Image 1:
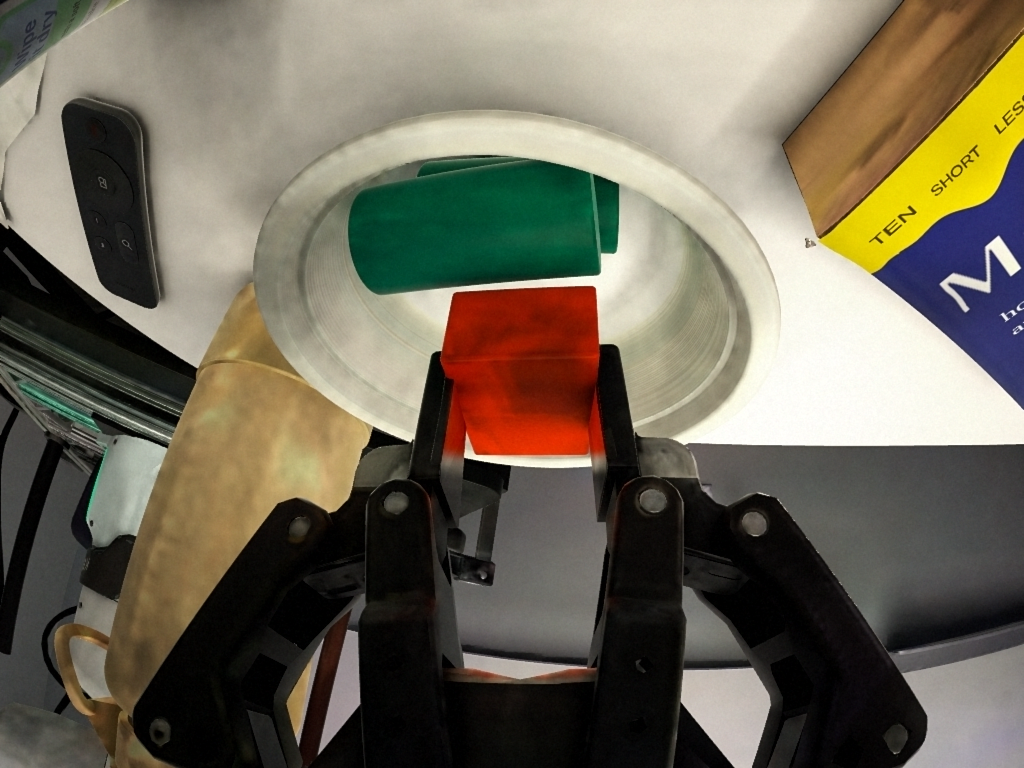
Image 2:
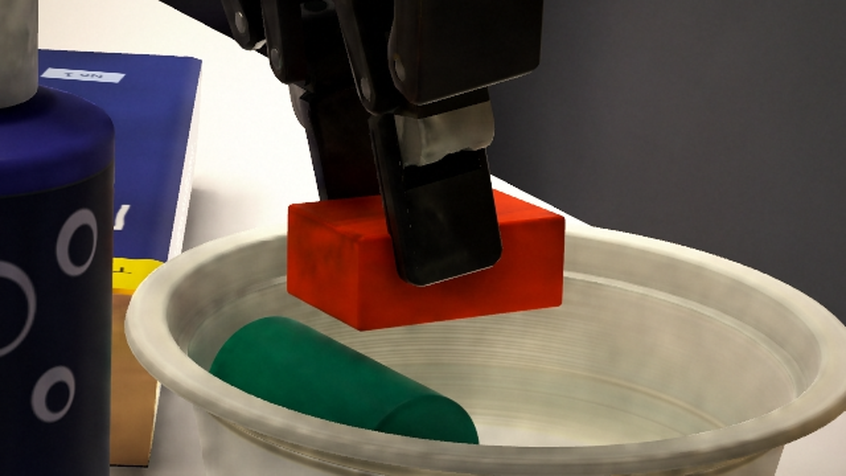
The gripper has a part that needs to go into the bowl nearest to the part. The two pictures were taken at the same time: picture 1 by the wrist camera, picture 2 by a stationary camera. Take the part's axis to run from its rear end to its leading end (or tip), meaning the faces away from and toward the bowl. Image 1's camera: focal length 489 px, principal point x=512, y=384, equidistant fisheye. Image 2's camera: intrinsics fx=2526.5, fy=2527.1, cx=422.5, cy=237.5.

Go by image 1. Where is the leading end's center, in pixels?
x=529, y=349
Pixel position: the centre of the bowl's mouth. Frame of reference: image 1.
x=505, y=364
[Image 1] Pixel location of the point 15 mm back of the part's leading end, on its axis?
x=526, y=398
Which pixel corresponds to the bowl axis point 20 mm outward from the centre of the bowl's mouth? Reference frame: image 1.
x=495, y=425
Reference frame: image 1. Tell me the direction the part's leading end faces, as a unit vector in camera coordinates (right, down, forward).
[0.06, -0.84, 0.53]
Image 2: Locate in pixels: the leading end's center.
x=423, y=300
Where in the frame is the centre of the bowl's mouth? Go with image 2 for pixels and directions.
x=494, y=321
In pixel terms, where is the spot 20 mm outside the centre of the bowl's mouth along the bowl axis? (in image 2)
x=499, y=232
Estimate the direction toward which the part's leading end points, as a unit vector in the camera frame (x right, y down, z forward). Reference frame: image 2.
[-0.02, 0.97, 0.25]
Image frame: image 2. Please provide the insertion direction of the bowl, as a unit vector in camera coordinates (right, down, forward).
[-0.05, 0.95, 0.30]
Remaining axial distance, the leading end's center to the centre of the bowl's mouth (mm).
3.4 mm
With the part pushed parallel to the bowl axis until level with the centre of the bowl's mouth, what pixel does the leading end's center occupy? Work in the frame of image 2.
x=422, y=315
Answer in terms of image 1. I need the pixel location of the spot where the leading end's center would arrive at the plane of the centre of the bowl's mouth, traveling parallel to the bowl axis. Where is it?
x=530, y=339
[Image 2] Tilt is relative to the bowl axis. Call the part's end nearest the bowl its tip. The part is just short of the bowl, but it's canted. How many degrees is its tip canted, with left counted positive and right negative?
-2.0°
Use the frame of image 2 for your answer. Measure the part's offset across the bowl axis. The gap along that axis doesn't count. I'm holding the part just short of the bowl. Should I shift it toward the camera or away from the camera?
I should shift it toward the camera.
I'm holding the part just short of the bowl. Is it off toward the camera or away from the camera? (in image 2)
It's off away from the camera.
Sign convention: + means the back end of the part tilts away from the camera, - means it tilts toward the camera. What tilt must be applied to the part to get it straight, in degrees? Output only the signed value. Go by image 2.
-3.0
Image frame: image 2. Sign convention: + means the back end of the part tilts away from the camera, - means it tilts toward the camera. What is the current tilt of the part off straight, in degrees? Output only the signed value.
+3.0
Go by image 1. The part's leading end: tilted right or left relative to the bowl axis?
Left
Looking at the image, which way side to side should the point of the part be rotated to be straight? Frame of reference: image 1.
Right
